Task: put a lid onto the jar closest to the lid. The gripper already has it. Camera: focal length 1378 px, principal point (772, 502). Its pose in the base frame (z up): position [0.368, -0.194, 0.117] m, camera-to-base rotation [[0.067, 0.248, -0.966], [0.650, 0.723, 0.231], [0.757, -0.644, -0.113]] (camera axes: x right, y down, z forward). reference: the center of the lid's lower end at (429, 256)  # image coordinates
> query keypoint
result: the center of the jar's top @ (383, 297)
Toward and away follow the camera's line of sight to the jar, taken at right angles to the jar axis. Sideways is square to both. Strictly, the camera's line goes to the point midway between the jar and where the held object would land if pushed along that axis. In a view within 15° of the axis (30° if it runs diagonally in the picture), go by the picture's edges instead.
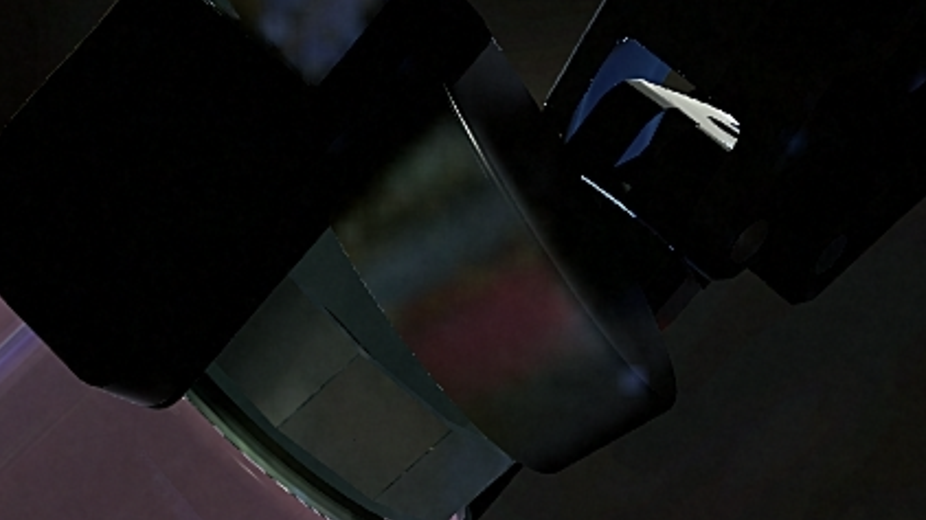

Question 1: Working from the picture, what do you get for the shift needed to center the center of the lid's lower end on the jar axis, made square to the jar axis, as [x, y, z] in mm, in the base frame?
[-0.1, -0.1, 0.0]
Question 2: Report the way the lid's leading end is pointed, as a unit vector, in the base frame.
[-0.05, -0.20, -0.98]
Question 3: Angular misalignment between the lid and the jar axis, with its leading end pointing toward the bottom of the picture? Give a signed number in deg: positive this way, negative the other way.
-11
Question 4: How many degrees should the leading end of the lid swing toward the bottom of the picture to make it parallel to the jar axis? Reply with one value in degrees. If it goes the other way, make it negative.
11
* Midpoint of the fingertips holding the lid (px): (230, 424)
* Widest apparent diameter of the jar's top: 447 px
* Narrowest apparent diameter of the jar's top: 96 px
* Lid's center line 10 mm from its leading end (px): (527, 199)
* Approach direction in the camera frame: [-0.76, 0.64, 0.11]
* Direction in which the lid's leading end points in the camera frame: [-0.87, 0.48, 0.12]
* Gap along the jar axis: 5.5 mm
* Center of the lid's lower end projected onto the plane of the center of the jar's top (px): (384, 298)
